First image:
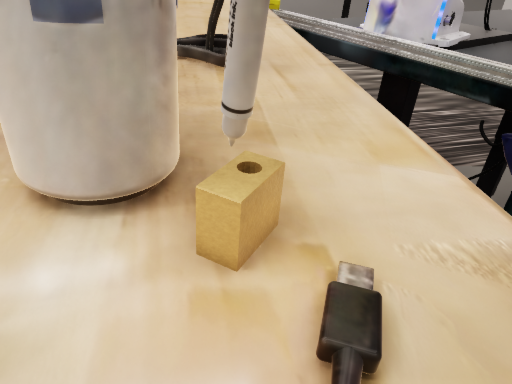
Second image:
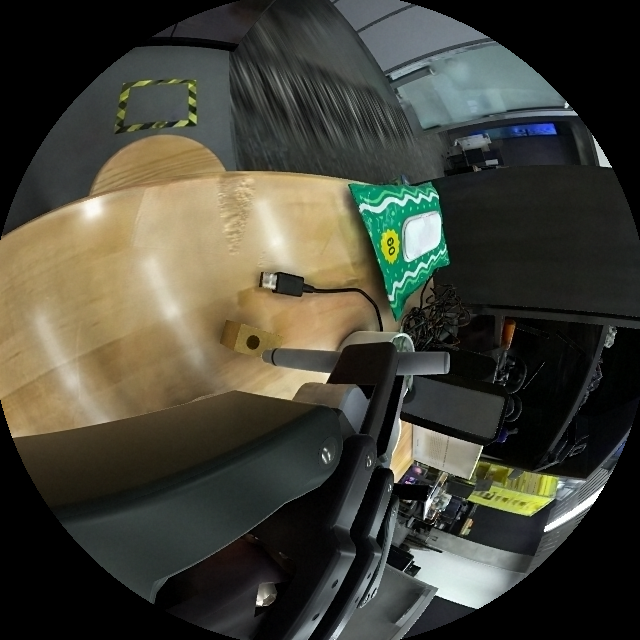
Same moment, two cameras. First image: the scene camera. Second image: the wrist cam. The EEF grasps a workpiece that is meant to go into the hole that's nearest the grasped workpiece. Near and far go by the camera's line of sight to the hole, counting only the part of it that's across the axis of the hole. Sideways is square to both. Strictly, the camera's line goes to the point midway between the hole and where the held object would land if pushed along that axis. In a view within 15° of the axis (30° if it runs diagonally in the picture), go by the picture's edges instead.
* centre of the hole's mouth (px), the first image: (249, 167)
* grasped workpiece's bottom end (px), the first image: (231, 145)
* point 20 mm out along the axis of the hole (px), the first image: (253, 115)
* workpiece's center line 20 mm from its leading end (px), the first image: (238, 96)
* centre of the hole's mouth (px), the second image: (253, 342)
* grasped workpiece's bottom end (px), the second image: (260, 355)
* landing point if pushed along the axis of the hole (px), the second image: (254, 353)
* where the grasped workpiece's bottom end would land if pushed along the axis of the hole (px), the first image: (230, 165)
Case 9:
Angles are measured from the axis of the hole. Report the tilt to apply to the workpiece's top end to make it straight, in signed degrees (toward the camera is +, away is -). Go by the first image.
-12.6°
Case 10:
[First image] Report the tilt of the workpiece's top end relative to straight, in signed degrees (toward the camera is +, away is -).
+12.6°
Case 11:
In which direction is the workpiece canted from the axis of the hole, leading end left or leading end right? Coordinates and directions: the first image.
left
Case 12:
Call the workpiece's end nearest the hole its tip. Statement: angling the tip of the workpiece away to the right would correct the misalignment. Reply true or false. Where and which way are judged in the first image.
true
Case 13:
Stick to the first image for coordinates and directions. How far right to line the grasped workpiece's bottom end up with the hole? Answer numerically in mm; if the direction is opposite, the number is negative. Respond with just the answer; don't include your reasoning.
7.0
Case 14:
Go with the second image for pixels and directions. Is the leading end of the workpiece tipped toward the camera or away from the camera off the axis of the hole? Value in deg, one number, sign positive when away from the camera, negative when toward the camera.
-7.4
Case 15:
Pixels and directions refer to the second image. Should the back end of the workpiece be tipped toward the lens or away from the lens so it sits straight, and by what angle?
Toward the lens, 7.4°
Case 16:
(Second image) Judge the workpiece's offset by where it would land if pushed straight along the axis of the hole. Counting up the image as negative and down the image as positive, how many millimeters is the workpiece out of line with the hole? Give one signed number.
+5.9 mm
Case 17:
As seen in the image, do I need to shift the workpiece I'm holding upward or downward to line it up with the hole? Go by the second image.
upward
